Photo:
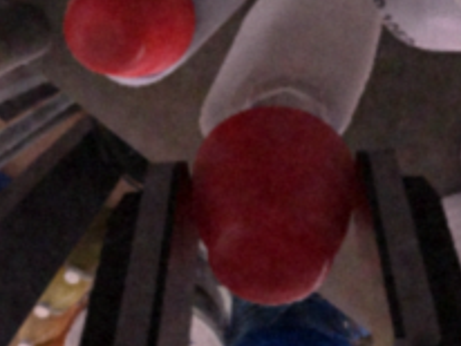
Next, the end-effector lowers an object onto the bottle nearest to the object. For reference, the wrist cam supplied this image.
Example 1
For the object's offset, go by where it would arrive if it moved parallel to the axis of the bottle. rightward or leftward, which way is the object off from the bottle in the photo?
leftward

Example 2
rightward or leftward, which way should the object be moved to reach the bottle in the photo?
rightward

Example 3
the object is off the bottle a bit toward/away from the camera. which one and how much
toward, 5.2 mm
